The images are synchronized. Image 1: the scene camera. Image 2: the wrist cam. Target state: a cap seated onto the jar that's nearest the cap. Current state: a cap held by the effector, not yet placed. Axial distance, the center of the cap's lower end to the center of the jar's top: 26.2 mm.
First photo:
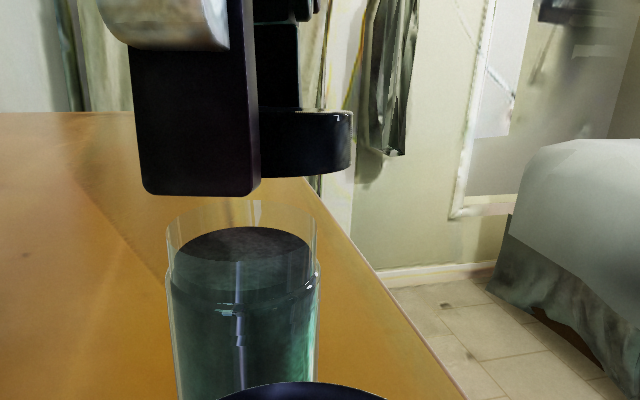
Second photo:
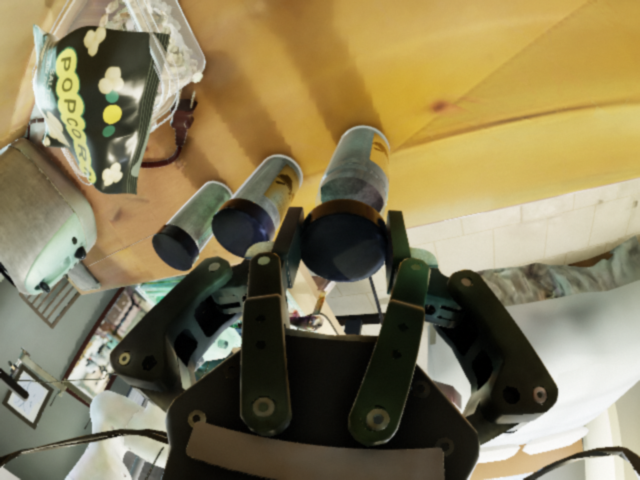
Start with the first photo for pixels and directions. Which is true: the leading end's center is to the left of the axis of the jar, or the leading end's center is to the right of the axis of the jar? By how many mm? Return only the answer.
Right, 5.0 mm
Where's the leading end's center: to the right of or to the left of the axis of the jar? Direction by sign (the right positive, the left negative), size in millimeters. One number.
5.0
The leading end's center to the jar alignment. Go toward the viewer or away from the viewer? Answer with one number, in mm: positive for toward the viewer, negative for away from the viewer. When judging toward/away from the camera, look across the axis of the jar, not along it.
-1.6
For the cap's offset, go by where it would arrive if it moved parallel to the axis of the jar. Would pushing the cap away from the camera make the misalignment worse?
No
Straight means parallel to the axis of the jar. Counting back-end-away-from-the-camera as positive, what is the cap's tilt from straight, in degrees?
7 degrees
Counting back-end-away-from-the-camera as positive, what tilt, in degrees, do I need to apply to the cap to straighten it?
-7 degrees
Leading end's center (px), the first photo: (261,161)
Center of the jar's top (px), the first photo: (244,253)
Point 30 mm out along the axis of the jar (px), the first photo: (240,145)
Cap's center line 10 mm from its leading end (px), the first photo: (261,121)
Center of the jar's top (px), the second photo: (351,200)
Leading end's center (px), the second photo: (344,235)
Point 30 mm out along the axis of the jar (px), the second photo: (343,232)
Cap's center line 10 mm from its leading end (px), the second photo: (343,248)
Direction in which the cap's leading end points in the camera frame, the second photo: [0.10, -0.63, 0.77]
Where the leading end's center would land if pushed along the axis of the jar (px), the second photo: (351,207)
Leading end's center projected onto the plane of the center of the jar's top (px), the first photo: (263,255)
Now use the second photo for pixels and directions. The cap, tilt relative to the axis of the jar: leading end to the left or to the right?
Left
